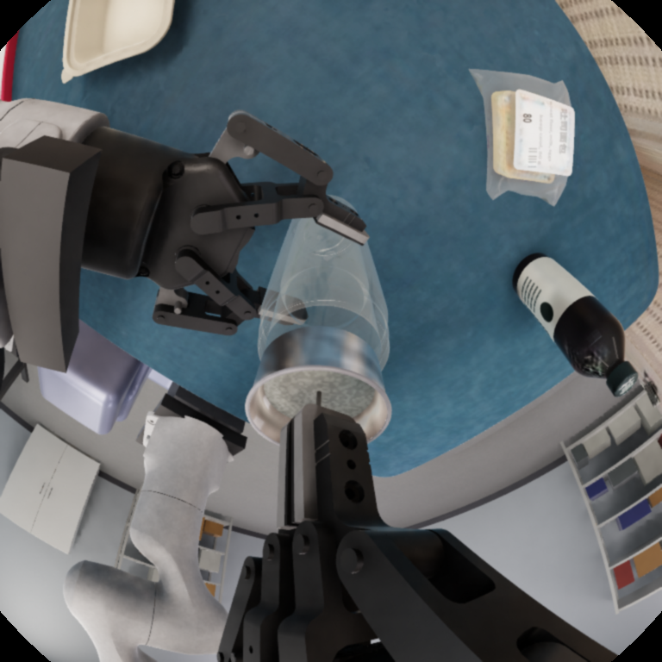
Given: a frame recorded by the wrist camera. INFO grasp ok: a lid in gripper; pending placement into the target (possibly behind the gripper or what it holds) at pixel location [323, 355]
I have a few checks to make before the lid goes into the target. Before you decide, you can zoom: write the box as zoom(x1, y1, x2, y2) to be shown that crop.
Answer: zoom(220, 220, 480, 480)
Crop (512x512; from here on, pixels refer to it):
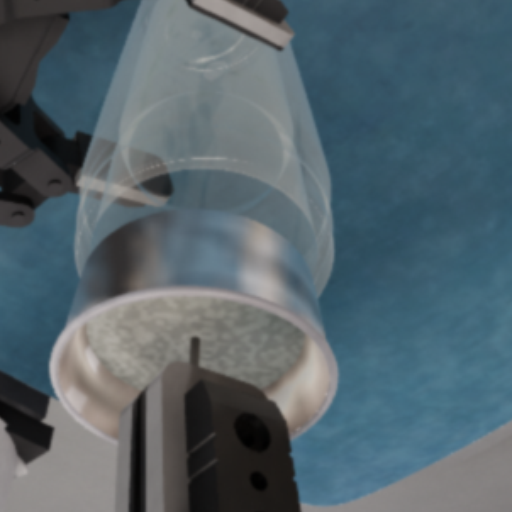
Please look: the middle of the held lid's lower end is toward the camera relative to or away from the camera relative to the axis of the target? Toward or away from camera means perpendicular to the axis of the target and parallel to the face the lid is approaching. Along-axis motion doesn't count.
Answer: toward
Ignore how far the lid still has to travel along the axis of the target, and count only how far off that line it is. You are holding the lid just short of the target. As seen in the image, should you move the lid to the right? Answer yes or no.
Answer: Yes
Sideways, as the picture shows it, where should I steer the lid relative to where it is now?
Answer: Further right
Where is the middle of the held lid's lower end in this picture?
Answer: [197, 303]
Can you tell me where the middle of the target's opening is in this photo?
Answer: [204, 266]
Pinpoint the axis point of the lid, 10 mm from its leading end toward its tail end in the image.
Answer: [195, 341]
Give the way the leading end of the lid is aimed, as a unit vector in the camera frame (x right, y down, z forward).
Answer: [0.01, -0.61, 0.79]
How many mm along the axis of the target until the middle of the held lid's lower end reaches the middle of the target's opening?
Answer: 19.7 mm
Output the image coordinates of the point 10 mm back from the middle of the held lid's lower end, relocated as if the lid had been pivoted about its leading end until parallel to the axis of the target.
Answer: [195, 341]
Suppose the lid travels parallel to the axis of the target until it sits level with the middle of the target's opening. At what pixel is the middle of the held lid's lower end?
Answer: [199, 240]
